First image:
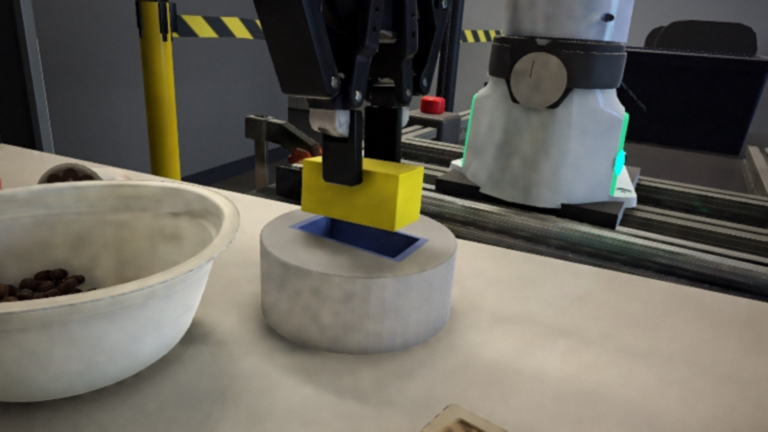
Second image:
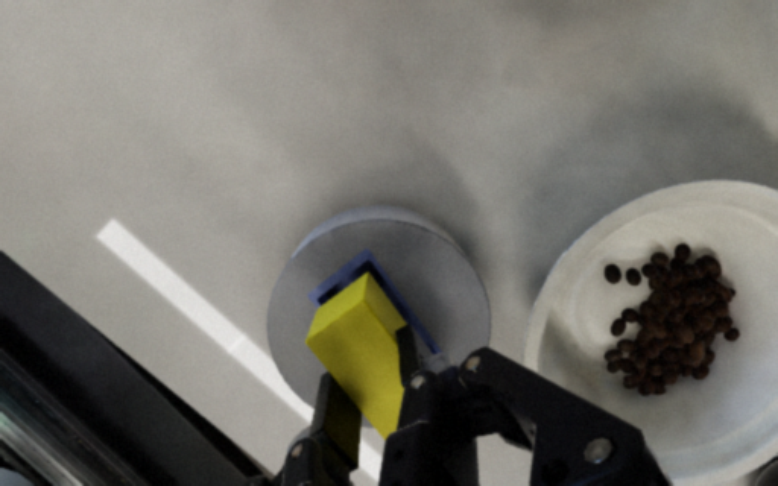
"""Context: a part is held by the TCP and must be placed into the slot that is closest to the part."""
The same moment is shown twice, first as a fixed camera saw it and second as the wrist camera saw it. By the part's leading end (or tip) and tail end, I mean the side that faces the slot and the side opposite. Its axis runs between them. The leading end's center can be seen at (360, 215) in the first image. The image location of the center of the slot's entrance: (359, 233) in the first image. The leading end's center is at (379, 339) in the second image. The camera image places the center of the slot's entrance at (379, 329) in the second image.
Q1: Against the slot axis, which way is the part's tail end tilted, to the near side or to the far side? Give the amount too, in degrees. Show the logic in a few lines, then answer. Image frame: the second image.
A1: If it were straight, the part would be seen about 25° from end-on
It's seen about 30° from end-on
Its tail end leans 30 - 25 = 5° to the far side, so its leading end points to the near side
So: 5° to the far side

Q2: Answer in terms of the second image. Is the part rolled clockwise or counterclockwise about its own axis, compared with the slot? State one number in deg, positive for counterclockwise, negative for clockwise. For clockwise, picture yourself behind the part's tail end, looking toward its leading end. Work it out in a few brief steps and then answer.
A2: Across its leading end, its midline runs from (353, 355) to (407, 323)
Matched to the slot, that would run from (353, 355) to (406, 323)
So it's rolled about 1° clockwise
So: -1

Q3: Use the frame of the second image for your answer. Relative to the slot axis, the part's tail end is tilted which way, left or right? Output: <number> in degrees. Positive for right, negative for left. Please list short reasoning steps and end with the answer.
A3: Leading end at (379, 339)
20 mm back along its center line: (379, 364)
If it were straight, that would be at (380, 360)
The difference has a component of 1.2 px left
At about 2.44 px/mm, that's 1.2 / 2.44 = 0.5 mm
Its tail end leans asin(0.5 / 20) = 1° that way, so its leading end points right
So: -1
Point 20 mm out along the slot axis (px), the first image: (361, 199)
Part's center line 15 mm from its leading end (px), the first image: (361, 188)
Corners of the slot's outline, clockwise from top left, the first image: (296, 227), (331, 213), (423, 239), (392, 258)
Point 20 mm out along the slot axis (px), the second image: (380, 348)
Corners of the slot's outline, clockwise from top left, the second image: (314, 296), (370, 259), (443, 362), (389, 395)
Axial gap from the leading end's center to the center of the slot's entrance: 10.4 mm
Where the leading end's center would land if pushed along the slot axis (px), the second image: (379, 330)
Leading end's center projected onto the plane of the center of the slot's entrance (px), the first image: (359, 233)
